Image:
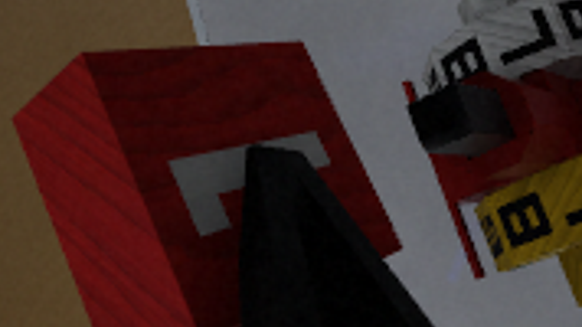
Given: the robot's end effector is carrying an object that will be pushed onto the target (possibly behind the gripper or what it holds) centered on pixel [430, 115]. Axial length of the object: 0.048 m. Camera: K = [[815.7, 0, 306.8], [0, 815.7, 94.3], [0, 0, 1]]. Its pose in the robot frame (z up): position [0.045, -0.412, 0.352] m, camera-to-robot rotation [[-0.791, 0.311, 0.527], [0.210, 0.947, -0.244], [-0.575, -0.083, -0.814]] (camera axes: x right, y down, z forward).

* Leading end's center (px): (313, 164)
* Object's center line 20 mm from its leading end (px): (239, 183)
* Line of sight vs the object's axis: 37.4 deg
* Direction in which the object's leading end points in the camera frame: [0.60, -0.08, 0.80]
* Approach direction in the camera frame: [0.57, 0.08, 0.81]
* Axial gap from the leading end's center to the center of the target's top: 35.8 mm
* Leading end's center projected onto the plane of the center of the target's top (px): (409, 166)

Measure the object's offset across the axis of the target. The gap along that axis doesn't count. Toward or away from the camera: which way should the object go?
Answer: Toward the camera

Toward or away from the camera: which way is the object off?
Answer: Away from the camera

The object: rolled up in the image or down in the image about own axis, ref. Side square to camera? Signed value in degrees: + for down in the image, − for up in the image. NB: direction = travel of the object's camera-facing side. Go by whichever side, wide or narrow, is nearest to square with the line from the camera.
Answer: -13.8

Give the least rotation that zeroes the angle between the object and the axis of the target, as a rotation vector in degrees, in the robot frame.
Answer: [9, -4, 0]

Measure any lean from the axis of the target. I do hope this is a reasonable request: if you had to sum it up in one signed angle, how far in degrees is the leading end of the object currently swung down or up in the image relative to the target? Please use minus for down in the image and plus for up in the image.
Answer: +9.6°

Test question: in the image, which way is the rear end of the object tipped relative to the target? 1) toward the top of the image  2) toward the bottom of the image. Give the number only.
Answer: 2

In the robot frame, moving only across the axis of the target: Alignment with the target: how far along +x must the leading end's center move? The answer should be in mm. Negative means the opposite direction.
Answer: -7.7

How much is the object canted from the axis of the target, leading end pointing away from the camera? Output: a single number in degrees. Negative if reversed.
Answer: -1.1

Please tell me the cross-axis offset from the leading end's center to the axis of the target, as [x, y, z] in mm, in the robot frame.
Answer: [-7.7, -9.0, 0.0]

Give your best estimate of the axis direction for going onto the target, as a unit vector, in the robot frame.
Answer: [0.00, 0.00, -1.00]

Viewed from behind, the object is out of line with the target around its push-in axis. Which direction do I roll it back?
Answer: Clockwise

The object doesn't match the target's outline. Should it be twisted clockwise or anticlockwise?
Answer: clockwise
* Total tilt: 9.6 deg
